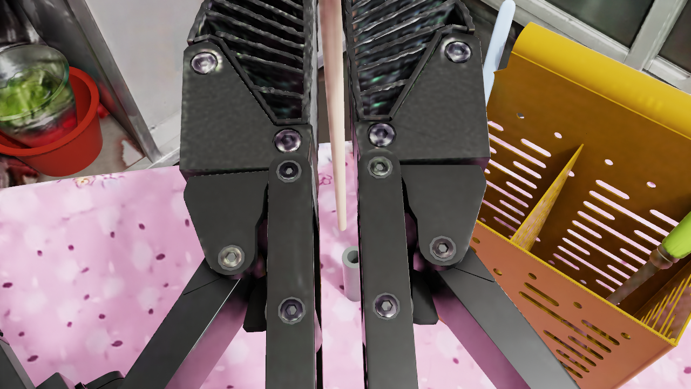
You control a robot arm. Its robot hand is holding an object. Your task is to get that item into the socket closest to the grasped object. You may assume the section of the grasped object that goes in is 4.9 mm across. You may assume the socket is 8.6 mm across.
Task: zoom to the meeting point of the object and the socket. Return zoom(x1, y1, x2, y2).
zoom(280, 200, 380, 300)
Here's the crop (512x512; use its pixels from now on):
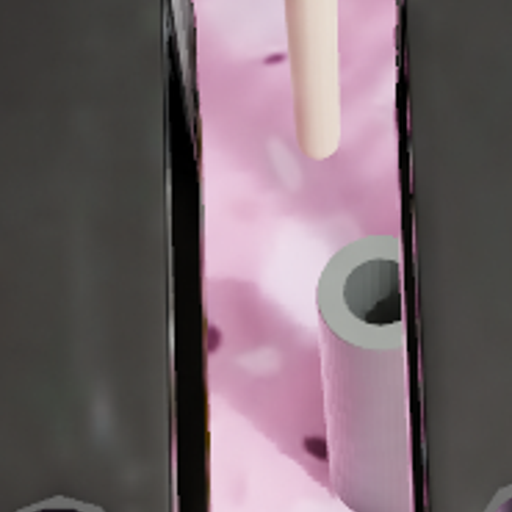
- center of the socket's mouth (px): (380, 291)
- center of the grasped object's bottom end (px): (318, 143)
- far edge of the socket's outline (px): (378, 258)
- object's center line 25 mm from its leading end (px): (312, 40)
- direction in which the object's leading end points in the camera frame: [0.02, 0.45, 0.89]
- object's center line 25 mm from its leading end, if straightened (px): (308, 16)
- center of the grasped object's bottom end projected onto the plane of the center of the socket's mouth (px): (330, 310)
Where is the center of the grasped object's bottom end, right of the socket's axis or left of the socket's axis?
left
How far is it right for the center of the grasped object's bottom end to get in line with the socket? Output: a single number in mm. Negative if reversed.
+6
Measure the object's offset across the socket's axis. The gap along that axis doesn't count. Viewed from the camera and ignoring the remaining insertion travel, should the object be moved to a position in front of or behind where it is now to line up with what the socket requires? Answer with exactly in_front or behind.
behind
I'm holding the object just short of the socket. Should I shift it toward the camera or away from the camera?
I should shift it away from the camera.
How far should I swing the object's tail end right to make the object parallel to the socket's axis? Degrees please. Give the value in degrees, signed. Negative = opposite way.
-1
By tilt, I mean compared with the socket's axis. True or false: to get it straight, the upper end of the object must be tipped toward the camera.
False
